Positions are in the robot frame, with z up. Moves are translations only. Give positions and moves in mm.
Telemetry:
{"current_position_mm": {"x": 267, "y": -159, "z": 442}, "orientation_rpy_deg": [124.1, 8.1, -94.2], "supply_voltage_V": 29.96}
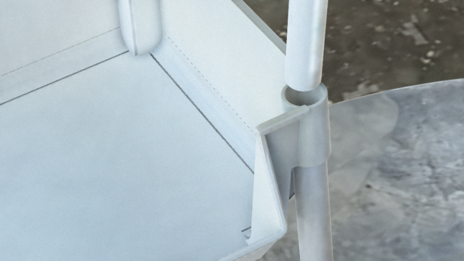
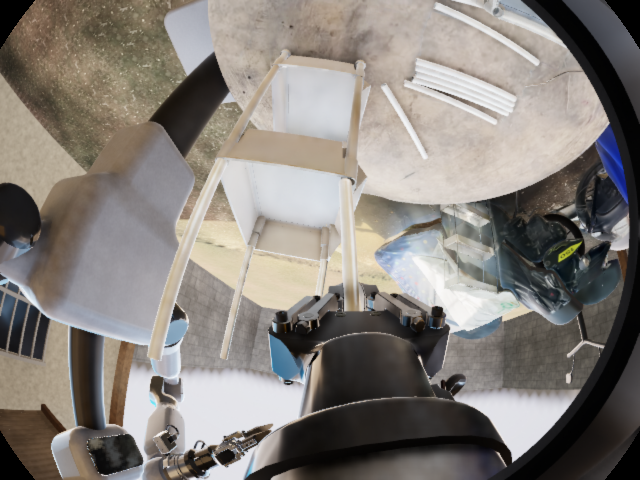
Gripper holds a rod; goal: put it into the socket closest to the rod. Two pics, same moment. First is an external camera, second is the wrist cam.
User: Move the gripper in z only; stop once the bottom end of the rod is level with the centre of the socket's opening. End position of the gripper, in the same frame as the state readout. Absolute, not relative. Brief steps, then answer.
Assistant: Now at {"x": 267, "y": -159, "z": 442}
Move by {"x": 0, "y": 0, "z": -4}
x: 267 + 0 = 267
y: -159 + 0 = -159
z: 442 - 4 = 438
Final answer: {"x": 267, "y": -159, "z": 438}
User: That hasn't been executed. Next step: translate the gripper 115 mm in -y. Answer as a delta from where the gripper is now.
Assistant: {"x": 0, "y": -115, "z": 0}
